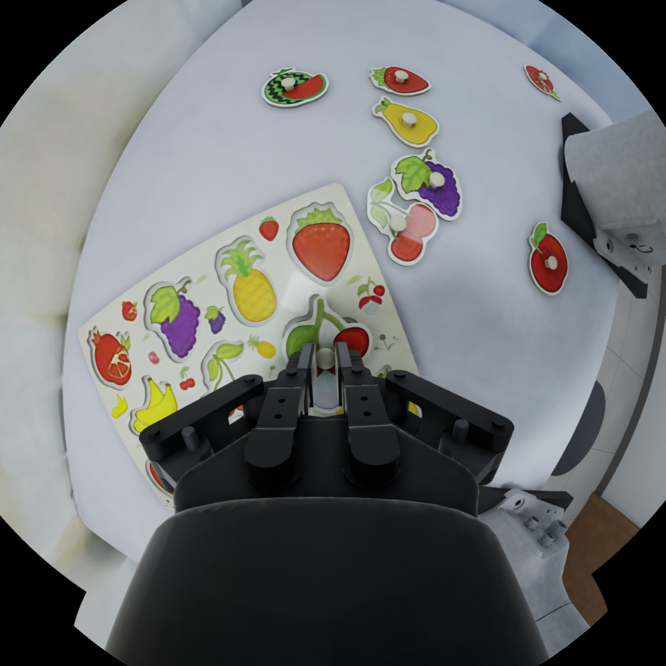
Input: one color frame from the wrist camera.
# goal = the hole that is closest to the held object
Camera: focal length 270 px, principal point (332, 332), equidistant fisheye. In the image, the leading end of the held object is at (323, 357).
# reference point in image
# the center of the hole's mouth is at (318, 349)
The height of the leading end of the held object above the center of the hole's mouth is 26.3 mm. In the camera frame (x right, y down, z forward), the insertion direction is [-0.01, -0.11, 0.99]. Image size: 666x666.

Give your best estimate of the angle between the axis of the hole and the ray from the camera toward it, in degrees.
10°
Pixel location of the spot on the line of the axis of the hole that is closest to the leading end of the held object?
(317, 356)
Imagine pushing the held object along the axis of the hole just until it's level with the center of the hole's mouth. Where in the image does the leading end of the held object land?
(324, 350)
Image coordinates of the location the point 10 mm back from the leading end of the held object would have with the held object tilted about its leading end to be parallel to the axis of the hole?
(323, 361)
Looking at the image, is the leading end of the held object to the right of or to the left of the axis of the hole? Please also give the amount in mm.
right, 3.9 mm
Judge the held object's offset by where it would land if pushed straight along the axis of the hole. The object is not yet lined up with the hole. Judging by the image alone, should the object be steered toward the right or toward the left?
Toward the left
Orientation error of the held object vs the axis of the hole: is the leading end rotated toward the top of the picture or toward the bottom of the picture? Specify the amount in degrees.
up, 6°
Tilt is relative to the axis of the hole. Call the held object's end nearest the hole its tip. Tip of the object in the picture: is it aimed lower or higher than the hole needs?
higher
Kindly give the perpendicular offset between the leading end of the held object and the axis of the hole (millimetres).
4.0 mm
